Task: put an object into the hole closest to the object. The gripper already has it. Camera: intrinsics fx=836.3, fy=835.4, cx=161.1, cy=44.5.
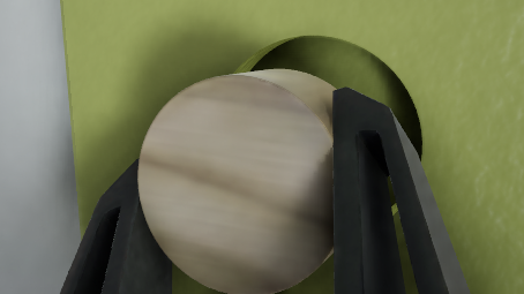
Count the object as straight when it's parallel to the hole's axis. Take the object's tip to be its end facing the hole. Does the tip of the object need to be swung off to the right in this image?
No.
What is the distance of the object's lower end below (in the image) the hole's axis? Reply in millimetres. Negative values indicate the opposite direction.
2.7
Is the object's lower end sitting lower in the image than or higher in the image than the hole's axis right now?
Lower
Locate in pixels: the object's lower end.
(281, 163)
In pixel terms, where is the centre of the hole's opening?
(312, 140)
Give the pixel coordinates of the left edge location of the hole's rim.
(212, 134)
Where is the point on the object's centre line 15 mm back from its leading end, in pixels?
(250, 178)
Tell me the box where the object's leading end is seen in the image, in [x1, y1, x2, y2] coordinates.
[194, 69, 377, 259]
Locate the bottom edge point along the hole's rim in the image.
(311, 243)
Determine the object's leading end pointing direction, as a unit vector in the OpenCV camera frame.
[0.43, -0.02, 0.90]
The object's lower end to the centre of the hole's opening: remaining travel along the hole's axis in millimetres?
Hard to tell when looking along the axis: roughly 3 to 19 mm. A look from the side would settle it.
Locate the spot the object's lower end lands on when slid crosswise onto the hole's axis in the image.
(302, 148)
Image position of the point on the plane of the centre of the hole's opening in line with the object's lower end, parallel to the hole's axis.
(293, 154)
